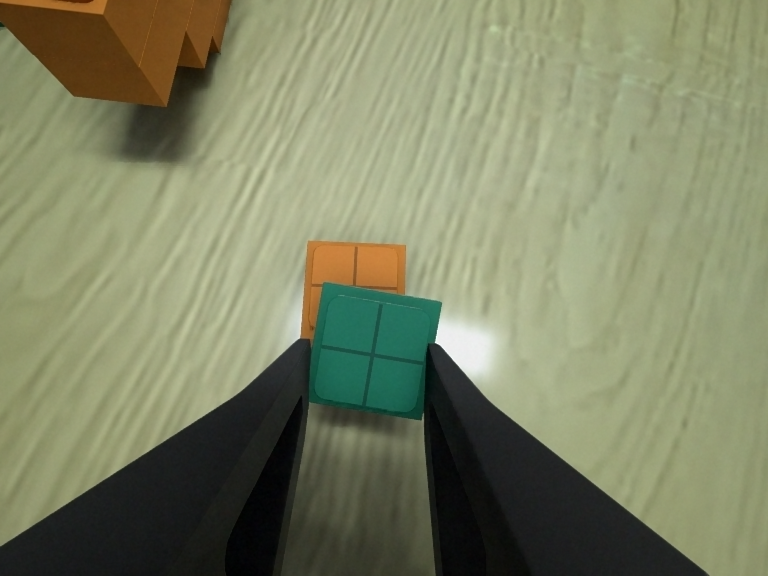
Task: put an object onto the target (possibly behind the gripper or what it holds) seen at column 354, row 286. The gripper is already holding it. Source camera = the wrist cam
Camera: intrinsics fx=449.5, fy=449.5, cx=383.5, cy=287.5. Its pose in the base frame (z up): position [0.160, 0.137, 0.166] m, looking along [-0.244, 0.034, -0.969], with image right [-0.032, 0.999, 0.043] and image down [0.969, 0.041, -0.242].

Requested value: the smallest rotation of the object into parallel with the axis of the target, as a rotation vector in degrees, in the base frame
[-1, -15, 0]

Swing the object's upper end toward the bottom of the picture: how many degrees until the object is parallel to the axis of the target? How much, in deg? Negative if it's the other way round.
-15

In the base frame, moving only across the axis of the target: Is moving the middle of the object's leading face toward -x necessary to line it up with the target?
yes

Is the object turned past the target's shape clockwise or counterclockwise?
clockwise

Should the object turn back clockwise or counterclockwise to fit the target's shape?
counterclockwise

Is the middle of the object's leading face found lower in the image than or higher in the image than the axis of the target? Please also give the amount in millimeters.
lower, 19 mm

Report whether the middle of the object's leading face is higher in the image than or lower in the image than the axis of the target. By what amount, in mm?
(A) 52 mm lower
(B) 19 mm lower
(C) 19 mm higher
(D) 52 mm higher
B

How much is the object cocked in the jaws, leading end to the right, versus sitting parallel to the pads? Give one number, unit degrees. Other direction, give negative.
0

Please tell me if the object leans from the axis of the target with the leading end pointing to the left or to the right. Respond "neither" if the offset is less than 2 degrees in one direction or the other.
neither

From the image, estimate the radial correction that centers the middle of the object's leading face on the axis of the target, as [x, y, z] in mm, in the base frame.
[-18.4, -6.2, 0.0]

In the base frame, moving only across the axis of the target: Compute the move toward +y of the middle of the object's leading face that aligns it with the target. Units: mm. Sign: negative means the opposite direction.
-6

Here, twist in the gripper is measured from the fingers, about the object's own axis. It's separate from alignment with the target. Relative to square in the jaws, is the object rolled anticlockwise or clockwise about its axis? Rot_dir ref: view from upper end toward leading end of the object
clockwise

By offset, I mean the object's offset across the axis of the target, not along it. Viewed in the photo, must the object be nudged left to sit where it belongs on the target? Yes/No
Yes

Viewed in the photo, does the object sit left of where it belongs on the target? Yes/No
No

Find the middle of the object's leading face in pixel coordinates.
(372, 346)

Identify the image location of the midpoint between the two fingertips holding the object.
(368, 358)

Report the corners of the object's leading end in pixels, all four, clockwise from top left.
(326, 281), (437, 300), (418, 410), (308, 392)

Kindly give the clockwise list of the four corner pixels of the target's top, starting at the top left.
(312, 242), (399, 246), (397, 332), (306, 329)

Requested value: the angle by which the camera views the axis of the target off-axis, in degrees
14 degrees

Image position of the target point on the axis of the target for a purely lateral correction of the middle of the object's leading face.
(353, 282)

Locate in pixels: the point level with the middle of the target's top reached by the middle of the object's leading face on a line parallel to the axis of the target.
(372, 348)

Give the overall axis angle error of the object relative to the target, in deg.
15 degrees
